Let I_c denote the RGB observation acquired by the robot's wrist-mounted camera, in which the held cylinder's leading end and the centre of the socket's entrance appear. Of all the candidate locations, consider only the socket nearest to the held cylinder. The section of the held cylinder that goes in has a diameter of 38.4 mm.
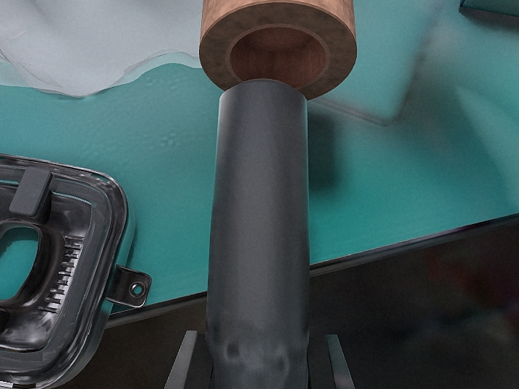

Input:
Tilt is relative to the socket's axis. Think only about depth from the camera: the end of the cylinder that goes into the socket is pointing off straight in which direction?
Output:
Toward the camera
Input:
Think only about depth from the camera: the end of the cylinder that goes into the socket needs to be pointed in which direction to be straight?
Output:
Away from the camera
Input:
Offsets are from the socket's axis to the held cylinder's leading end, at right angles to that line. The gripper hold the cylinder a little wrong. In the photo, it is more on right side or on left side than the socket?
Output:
Left side
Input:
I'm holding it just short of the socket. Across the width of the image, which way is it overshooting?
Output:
To the left.
